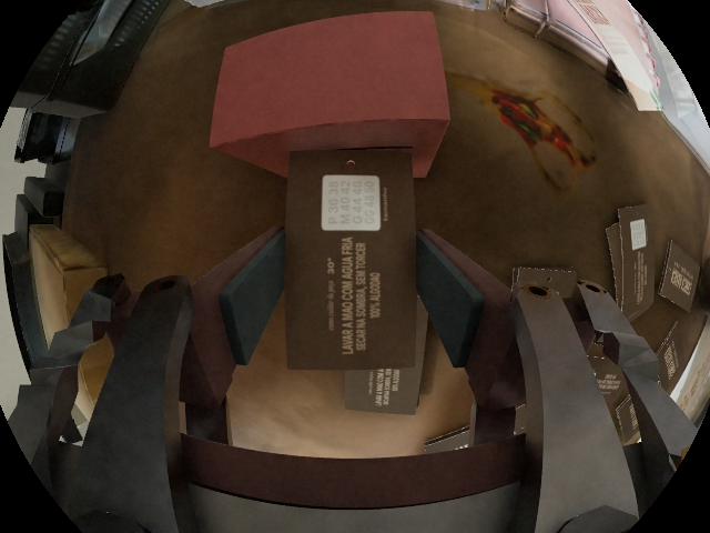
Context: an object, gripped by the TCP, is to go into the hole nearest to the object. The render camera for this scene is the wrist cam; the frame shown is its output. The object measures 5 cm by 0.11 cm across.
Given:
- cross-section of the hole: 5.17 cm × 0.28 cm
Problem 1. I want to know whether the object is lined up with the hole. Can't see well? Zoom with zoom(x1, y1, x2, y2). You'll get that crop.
zoom(210, 90, 510, 390)
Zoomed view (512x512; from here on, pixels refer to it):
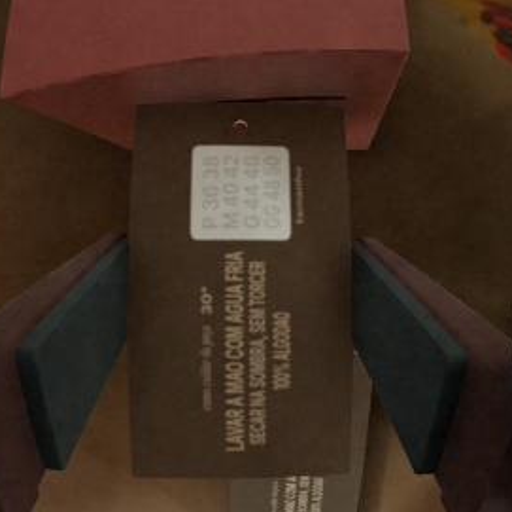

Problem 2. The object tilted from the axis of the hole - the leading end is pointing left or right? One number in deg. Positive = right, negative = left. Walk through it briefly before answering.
Leading end at [240, 103]
50 mm back along its center line: [240, 314]
If it were straight, that would be at [242, 311]
The difference has a component of 1.7 px left
At about 4.38 px/mm, that's 1.7 / 4.38 = 0.4 mm
Its rear end leans asin(0.4 / 50) = 0° that way
Final answer: 0

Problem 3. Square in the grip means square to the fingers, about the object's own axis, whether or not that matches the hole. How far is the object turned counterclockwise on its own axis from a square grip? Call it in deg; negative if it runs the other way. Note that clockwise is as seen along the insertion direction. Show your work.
Across its leading end, its midline runs from [137, 105] to [342, 108]
Square in the fingers, that would run from [137, 106] to [343, 107]
So it's rolled about 2° clockwise
Final answer: -2

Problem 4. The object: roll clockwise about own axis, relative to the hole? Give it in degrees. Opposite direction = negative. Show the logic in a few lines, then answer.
Across its leading end, its midline runs from [137, 105] to [342, 108]
Matched to the hole, that would run from [143, 115] to [345, 97]
So it's rolled about 13° clockwise
Final answer: 13

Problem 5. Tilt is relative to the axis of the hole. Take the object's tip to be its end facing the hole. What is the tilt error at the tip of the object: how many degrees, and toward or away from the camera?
10° away from the camera

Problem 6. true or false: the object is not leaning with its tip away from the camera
false

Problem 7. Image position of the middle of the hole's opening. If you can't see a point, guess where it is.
[237, 101]

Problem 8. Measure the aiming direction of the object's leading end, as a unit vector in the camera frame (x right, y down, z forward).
[0.00, -1.00, 0.04]

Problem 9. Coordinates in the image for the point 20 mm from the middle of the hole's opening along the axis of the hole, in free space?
[238, 182]

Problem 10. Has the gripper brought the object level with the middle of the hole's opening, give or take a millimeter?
Yes

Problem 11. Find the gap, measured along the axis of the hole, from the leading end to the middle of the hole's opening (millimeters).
0.5 mm

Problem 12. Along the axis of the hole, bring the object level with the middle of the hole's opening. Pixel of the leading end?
[240, 101]

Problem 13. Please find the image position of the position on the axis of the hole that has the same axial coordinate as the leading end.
[237, 103]
